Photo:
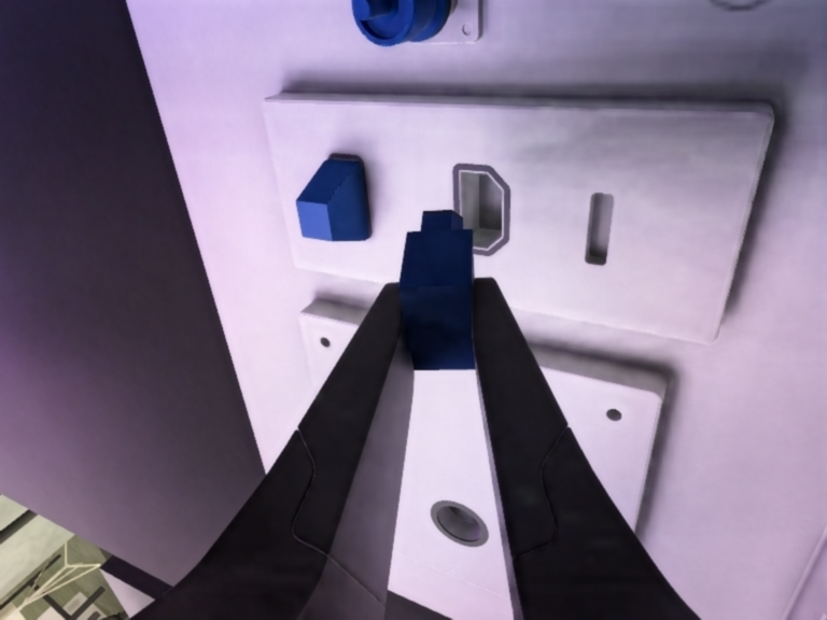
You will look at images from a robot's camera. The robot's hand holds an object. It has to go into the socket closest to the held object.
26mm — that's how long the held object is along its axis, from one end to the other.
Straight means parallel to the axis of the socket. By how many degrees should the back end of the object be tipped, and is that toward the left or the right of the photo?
22°, toward the left.
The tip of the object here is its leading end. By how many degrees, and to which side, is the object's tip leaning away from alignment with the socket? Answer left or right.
22 degrees, left
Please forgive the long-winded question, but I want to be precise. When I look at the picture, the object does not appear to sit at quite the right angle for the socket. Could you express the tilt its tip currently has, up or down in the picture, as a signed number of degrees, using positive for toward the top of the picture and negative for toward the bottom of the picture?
+10°
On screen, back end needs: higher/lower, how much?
Higher, 10°
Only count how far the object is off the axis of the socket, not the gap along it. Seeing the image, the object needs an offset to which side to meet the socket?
The right
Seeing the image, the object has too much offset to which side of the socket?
The left
